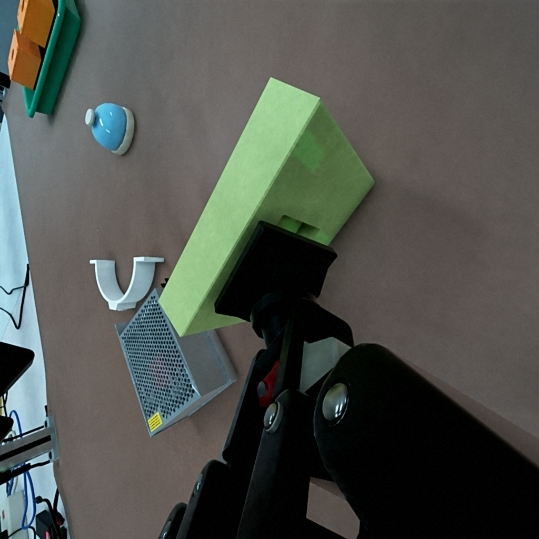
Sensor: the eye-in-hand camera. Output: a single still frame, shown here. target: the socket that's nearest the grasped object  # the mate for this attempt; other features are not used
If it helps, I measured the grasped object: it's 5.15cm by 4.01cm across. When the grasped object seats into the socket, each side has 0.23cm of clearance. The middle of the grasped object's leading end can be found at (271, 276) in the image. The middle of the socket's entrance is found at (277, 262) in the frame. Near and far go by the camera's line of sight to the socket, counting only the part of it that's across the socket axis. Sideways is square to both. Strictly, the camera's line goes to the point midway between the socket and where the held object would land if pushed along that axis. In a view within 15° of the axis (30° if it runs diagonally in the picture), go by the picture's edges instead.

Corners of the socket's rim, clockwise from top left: (283, 214), (320, 229), (272, 295), (227, 301)
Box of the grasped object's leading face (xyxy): [213, 217, 333, 316]
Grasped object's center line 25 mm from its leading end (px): (284, 315)
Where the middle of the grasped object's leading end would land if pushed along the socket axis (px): (254, 259)
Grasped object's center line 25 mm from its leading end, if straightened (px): (307, 312)

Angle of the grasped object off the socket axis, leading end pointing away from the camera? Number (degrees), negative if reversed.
25.0

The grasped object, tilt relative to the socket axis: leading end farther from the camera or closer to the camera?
Farther

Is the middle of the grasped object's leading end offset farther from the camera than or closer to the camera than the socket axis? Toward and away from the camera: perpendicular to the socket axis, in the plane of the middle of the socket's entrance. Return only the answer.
Closer

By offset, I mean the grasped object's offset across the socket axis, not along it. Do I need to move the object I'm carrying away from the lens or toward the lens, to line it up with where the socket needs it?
I need to move it away from the lens.

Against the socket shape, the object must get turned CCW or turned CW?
CW

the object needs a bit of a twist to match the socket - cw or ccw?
cw

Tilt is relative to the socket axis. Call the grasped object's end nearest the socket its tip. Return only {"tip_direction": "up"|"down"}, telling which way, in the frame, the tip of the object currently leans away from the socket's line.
{"tip_direction": "up"}
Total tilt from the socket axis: 30.1°
